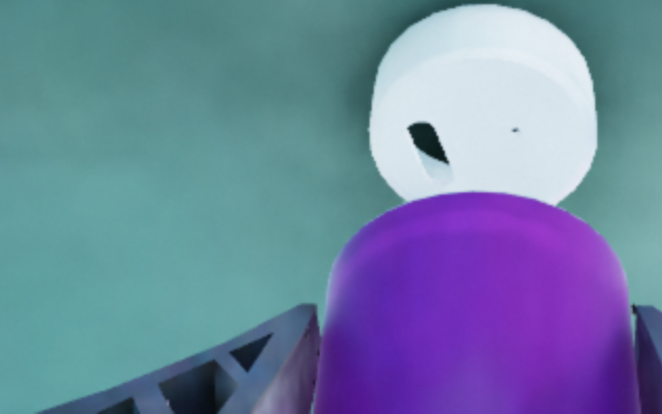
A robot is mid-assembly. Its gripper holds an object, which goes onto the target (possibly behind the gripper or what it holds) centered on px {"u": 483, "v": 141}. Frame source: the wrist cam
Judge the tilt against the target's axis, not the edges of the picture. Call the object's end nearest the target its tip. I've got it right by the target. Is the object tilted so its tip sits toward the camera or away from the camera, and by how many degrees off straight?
Tip toward the camera, 5°
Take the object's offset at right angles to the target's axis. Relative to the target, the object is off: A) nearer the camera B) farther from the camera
B
